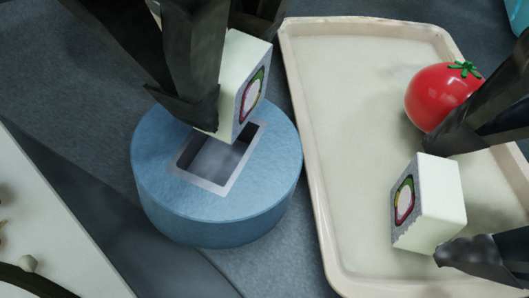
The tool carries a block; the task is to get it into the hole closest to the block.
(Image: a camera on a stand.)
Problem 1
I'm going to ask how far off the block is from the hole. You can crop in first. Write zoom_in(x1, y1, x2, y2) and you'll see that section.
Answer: zoom_in(70, 0, 300, 230)
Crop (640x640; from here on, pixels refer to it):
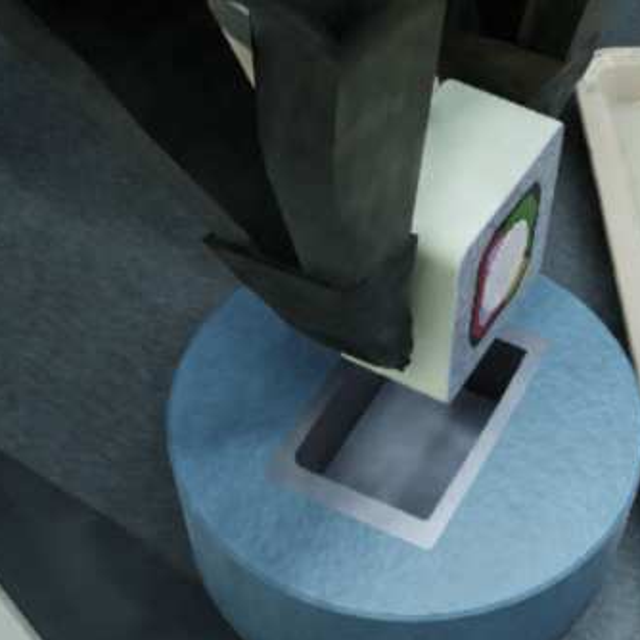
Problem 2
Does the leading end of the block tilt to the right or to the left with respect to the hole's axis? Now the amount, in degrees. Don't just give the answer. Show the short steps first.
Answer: Leading end at [442, 315]
30 mm back along its center line: [453, 184]
If it were straight, that would be at [452, 183]
The difference has a component of 0.8 px to the right
At about 6.52 px/mm, that's 0.8 / 6.52 = 0.1 mm
Its top leans asin(0.1 / 30) = 0° that way
Final answer: 0 deg
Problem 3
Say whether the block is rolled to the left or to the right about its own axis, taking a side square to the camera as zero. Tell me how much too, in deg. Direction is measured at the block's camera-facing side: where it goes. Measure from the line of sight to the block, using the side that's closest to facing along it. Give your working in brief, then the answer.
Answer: Across its leading end, its midline runs from [388, 291] to [496, 338]
Square to the camera, that would run from [381, 309] to [502, 320]
So it's rolled about 24° to the left
Final answer: left, 24 deg
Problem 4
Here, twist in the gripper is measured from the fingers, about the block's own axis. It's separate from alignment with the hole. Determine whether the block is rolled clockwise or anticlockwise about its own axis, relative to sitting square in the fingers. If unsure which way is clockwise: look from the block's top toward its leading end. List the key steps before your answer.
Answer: Across its leading end, its midline runs from [388, 291] to [496, 338]
Square in the fingers, that would run from [391, 289] to [493, 342]
So it's rolled about 5° anticlockwise
Final answer: anticlockwise
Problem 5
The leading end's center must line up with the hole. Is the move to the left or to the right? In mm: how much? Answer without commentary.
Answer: left, 3.8 mm
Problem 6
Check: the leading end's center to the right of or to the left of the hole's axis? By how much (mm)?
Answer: right, 3.8 mm
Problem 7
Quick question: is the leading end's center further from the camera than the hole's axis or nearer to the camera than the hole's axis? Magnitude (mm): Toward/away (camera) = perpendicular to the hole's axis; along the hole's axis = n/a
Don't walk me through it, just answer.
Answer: further, 8.5 mm
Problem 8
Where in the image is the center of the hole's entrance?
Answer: [414, 403]
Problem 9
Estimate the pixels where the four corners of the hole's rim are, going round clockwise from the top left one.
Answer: [400, 299], [529, 350], [430, 523], [286, 461]
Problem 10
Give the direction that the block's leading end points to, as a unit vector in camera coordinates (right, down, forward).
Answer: [-0.13, 0.60, 0.79]
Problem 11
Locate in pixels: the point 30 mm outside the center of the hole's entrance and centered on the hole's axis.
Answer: [420, 287]
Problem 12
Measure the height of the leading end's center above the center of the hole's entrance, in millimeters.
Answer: 14.7 mm
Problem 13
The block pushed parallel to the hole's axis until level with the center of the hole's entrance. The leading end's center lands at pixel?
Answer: [437, 368]
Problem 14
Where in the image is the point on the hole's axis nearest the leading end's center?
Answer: [417, 350]
